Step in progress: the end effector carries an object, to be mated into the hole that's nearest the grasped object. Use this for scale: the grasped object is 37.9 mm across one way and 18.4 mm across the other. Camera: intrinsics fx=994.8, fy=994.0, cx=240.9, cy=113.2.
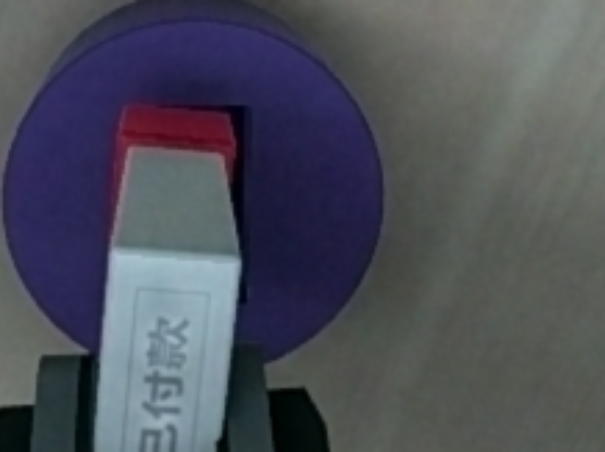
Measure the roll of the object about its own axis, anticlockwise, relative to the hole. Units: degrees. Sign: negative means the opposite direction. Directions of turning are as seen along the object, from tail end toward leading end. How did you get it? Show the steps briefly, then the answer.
Across its leading end, its midline runs from [115, 206] to [218, 214]
Matched to the hole, that would run from [115, 211] to [218, 209]
So it's rolled about 6° clockwise
Answer: -6
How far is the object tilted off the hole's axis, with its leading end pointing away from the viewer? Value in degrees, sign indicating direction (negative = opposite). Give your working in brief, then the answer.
If it were straight, the object would be seen about 20° from end-on
It's seen about 18° from end-on
Its tail end leans 20 - 18 = 2° toward the viewer, so its leading end points away from the viewer
Answer: 2
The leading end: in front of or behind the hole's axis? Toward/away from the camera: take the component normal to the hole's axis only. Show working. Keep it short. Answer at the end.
Leading end at [167, 210], hole at [195, 208]
Gap along the axis ≈ 13.9 mm
Pushed straight in, it lands at [167, 186]
Its miss has a component of 23.6 px toward the viewer
Scale that way ≈ 4.91 px/mm
Offset = 23.6 / 4.91 = 4.8 mm
Answer: In front
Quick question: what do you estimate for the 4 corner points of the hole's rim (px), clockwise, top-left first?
[139, 106], [252, 105], [248, 303], [142, 306]
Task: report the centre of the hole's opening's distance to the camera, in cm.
19.4 cm
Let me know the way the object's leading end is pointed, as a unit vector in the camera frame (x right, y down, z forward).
[-0.06, -0.22, 0.97]
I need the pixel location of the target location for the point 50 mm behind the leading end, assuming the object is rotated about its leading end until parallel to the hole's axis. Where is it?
[168, 341]
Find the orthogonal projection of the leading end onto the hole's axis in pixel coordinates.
[198, 233]
